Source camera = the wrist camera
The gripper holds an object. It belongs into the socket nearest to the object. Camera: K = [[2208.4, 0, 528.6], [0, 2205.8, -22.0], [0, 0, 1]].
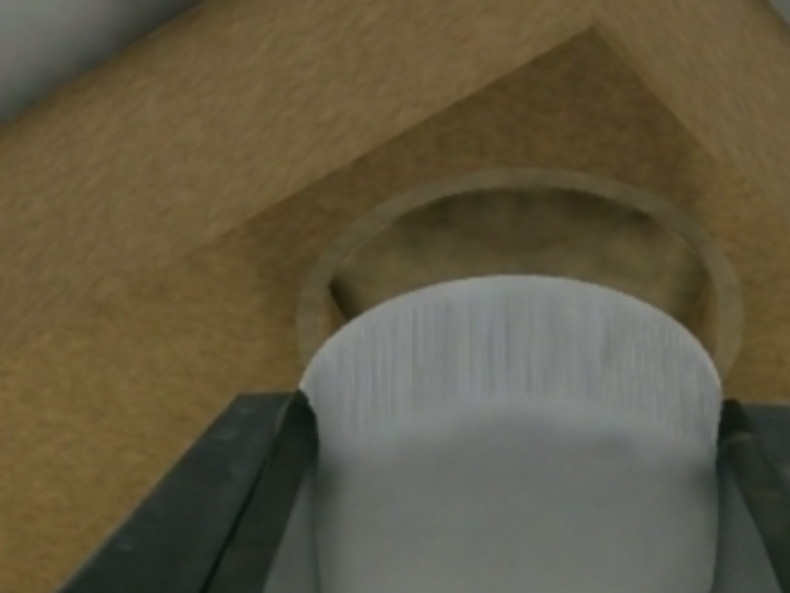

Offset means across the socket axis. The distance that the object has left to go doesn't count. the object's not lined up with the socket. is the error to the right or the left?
to the left
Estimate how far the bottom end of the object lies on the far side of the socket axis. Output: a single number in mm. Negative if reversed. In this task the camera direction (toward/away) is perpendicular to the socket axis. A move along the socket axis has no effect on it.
-5.5
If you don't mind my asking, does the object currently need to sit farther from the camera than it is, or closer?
farther
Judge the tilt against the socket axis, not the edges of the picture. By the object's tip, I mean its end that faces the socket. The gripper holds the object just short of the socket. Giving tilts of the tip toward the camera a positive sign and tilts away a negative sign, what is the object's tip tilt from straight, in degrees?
+4°
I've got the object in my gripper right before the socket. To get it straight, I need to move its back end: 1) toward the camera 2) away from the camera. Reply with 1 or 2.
1
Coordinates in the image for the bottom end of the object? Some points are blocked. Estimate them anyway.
[509, 410]
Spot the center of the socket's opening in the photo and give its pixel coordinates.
[520, 329]
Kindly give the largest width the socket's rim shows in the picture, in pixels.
401
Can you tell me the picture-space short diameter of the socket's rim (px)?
271
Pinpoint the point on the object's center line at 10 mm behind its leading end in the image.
[513, 540]
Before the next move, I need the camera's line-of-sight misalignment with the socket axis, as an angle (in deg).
48
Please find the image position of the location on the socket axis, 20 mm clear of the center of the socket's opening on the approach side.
[528, 560]
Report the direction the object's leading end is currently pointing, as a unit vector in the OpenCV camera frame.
[-0.03, -0.68, 0.74]
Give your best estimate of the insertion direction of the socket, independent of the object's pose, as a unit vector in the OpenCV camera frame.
[-0.03, -0.63, 0.78]
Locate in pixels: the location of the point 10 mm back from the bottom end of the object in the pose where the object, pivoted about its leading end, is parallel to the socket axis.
[512, 534]
